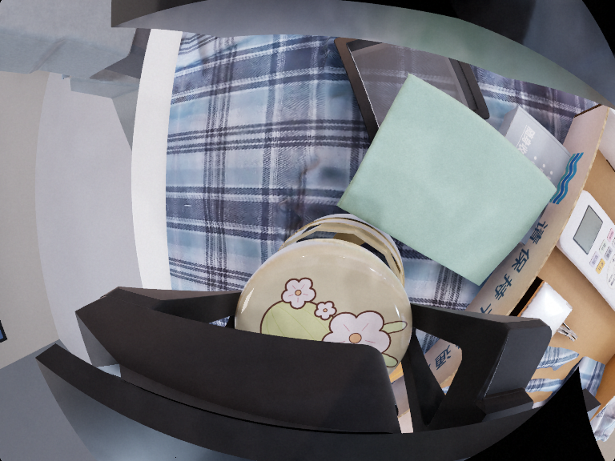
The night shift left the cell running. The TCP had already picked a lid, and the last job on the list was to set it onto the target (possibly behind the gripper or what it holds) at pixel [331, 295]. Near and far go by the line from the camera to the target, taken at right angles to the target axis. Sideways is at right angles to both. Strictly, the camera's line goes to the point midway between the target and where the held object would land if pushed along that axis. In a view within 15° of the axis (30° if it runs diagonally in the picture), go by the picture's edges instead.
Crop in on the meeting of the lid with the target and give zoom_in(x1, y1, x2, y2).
zoom_in(190, 110, 490, 410)
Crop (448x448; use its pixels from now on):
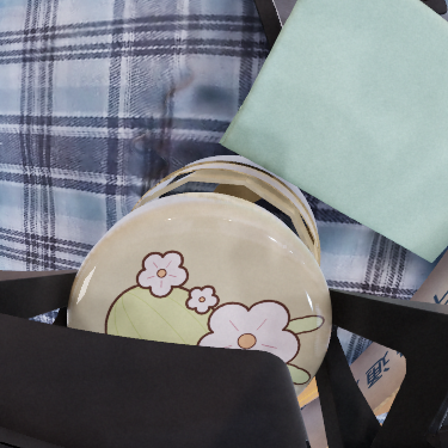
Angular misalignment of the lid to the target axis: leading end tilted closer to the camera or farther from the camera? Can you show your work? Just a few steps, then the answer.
Leading end at (199, 312)
20 mm back along its center line: (199, 345)
If it were straight, that would be at (181, 347)
The difference has a component of 8.7 px closer to the camera
At about 3.01 px/mm, that's 8.7 / 3.01 = 2.9 mm
Its back end leans asin(2.9 / 20) = 8° that way, so its leading end points farther from the camera
Answer: farther
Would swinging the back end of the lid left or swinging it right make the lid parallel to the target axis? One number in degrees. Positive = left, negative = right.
11
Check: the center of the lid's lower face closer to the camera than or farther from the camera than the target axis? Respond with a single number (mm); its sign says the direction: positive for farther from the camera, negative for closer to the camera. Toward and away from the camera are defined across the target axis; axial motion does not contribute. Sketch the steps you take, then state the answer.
Leading end at (199, 312), target at (211, 278)
Gap along the axis ≈ 13.0 mm
Pushed straight on, it lands at (208, 294)
Its miss has a component of 15.9 px farther from the camera
Scale that way ≈ 2.64 px/mm
Offset = 15.9 / 2.64 = 6.0 mm
Answer: 6.0
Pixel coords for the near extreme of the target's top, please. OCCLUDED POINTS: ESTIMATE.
(255, 186)
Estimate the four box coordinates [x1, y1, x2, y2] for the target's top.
[117, 176, 315, 362]
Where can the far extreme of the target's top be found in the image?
(174, 350)
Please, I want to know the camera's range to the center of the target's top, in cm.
13.1 cm
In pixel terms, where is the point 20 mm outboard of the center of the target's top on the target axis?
(196, 305)
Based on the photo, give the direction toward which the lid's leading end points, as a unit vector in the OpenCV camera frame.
[0.06, -0.11, 0.99]
